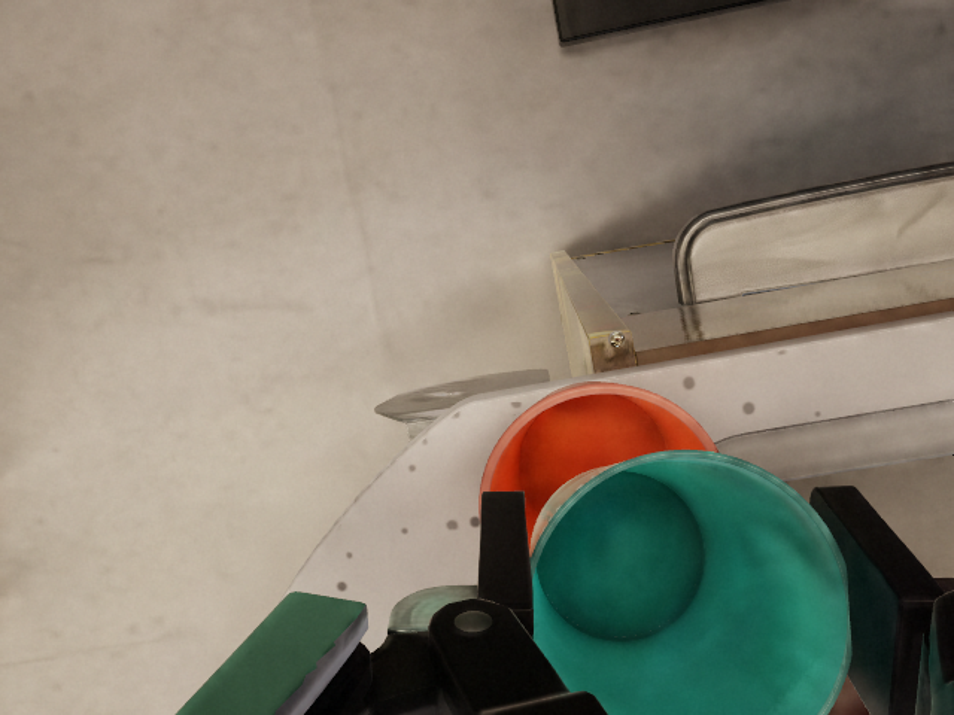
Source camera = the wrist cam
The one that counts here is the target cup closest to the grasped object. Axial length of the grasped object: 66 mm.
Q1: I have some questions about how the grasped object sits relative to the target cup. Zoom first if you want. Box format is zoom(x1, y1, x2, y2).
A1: zoom(260, 125, 850, 715)
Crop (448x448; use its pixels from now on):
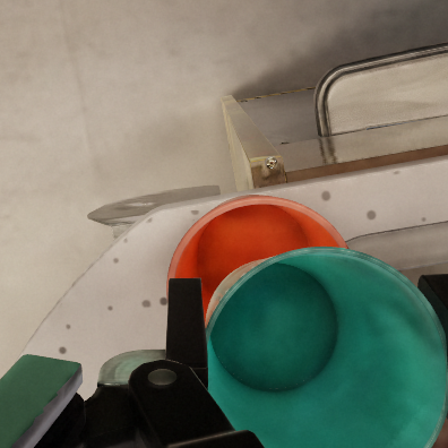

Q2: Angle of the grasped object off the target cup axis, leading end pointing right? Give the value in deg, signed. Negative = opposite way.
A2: -7

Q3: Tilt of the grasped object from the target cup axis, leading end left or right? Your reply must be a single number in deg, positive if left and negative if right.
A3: 7

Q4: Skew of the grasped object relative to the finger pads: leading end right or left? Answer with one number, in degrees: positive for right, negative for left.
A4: -2

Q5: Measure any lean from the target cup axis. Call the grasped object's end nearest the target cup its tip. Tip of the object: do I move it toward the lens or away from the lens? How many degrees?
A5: Toward the lens, 11°

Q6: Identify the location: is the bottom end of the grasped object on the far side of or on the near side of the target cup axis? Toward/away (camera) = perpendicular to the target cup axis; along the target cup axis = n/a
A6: far side

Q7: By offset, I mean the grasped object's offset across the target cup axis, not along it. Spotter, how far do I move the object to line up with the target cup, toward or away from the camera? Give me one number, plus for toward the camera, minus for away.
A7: +2.5 mm

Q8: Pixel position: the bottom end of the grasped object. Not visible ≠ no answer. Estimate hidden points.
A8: (272, 325)

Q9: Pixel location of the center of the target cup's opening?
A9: (262, 291)

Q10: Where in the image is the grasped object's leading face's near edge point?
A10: (254, 260)

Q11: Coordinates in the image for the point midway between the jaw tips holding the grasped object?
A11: (306, 306)

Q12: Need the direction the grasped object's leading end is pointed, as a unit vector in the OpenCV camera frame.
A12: [-0.02, 0.05, 1.00]

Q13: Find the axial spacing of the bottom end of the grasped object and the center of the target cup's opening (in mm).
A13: 24.4

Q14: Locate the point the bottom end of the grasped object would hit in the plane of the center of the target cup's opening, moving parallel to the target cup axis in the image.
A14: (265, 298)
